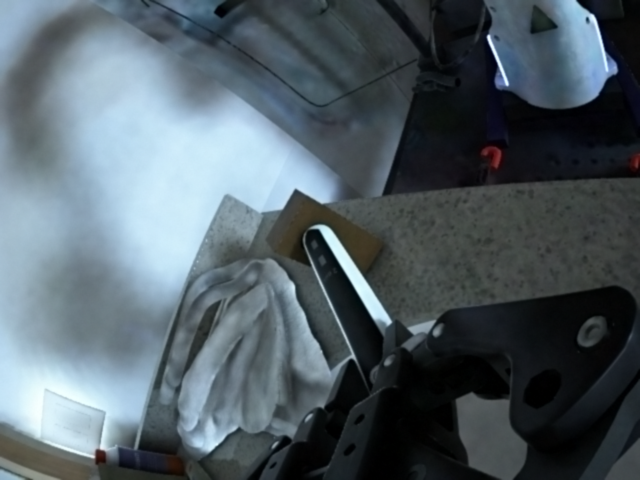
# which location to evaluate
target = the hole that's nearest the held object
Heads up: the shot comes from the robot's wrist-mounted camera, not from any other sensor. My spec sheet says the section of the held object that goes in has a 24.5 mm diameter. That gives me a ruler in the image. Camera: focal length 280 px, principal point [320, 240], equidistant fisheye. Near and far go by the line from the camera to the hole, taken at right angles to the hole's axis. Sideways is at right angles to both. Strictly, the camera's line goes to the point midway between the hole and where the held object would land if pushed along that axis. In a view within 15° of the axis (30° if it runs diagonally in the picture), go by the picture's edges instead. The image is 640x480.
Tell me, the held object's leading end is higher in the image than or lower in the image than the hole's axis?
higher
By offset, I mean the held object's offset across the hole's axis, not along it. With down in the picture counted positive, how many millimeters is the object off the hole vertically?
-2.2 mm
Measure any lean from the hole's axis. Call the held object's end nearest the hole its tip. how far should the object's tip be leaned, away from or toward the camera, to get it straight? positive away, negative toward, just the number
-2°
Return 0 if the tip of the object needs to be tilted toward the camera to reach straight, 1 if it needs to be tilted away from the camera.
0
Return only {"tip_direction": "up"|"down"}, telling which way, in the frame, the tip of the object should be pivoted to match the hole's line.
{"tip_direction": "down"}
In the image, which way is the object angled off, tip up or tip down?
Tip up
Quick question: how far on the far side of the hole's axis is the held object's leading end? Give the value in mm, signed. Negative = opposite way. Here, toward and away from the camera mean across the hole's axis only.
-6.4
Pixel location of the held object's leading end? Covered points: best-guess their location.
[317, 236]
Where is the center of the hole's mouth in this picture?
[316, 239]
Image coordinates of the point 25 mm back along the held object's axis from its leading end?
[327, 255]
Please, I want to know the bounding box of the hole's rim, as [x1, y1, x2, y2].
[300, 223, 332, 255]
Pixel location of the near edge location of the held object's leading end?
[307, 228]
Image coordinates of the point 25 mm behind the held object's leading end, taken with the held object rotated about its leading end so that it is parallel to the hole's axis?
[333, 250]
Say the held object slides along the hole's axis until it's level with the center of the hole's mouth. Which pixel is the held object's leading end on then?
[313, 233]
